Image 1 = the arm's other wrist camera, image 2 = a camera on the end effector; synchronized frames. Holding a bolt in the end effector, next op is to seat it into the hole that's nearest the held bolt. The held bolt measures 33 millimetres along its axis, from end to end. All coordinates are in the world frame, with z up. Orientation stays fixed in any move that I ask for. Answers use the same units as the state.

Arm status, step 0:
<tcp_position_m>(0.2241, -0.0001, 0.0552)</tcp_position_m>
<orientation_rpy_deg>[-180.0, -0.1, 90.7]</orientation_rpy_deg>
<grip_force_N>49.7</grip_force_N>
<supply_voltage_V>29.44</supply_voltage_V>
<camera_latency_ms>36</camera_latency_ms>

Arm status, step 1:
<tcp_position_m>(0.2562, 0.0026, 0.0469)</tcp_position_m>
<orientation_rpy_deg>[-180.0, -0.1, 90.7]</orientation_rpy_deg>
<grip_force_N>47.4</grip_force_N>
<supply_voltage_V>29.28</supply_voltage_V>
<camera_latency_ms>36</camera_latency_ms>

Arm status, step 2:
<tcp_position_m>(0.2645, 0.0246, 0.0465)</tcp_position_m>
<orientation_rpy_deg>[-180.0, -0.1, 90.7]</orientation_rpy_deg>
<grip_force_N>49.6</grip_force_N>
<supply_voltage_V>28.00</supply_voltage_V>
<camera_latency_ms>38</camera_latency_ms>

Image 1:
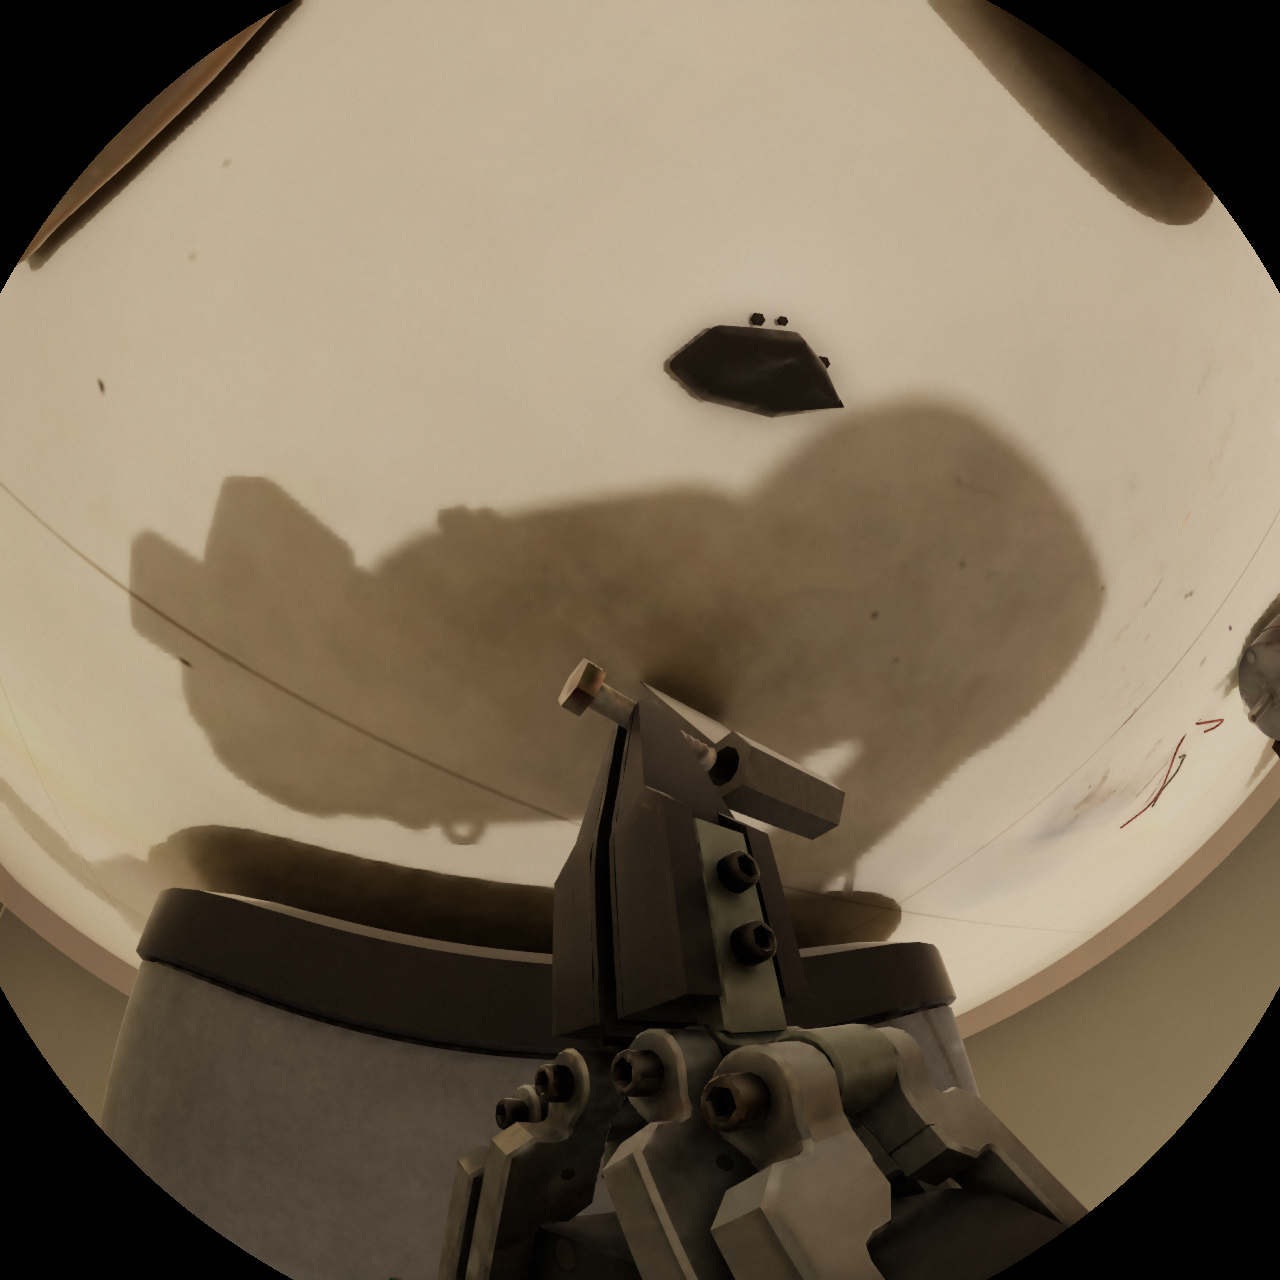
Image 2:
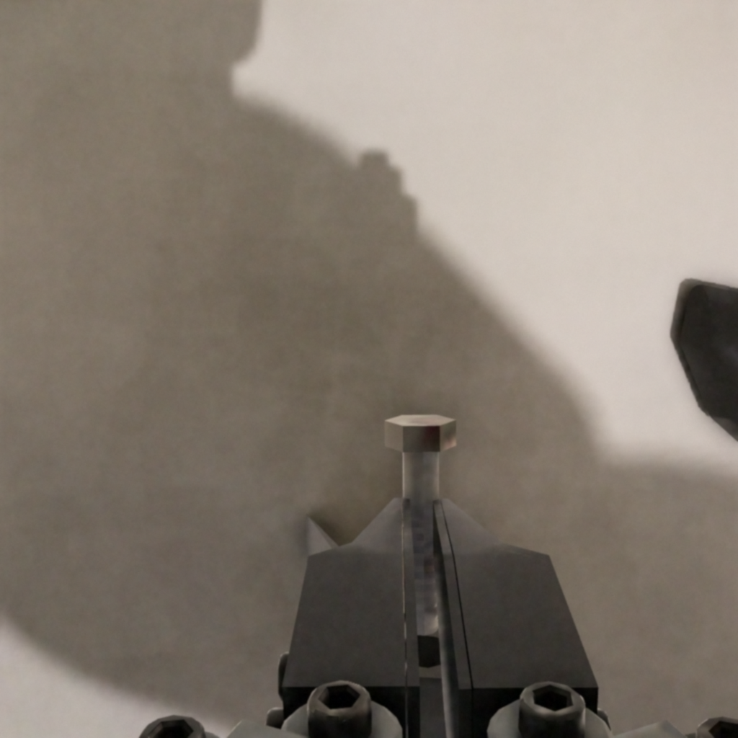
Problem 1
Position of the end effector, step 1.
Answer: (0.2562, 0.0026, 0.0469)
